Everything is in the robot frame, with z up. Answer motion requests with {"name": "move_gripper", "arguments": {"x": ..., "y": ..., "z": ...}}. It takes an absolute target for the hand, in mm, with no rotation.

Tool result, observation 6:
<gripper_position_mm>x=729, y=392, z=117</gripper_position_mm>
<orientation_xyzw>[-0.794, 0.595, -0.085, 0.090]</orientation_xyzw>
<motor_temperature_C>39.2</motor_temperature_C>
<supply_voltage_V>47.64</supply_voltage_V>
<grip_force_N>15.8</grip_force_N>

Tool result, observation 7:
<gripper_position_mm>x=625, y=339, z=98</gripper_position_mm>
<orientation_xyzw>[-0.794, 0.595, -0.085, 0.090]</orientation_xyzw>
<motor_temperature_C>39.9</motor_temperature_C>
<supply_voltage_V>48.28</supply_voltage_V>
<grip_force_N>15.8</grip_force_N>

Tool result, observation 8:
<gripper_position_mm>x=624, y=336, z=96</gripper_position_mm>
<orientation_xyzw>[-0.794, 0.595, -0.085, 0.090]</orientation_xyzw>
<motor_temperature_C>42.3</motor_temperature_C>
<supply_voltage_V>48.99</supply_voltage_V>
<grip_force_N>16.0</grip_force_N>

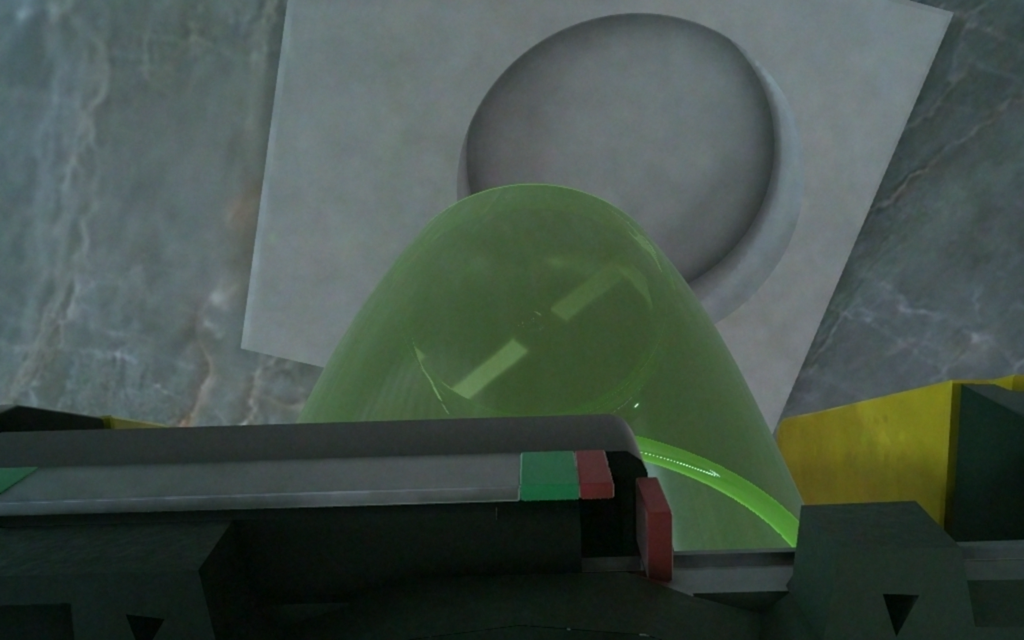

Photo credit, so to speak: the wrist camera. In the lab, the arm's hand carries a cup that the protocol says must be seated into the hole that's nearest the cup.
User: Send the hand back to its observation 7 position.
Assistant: {"name": "move_gripper", "arguments": {"x": 625, "y": 339, "z": 98}}
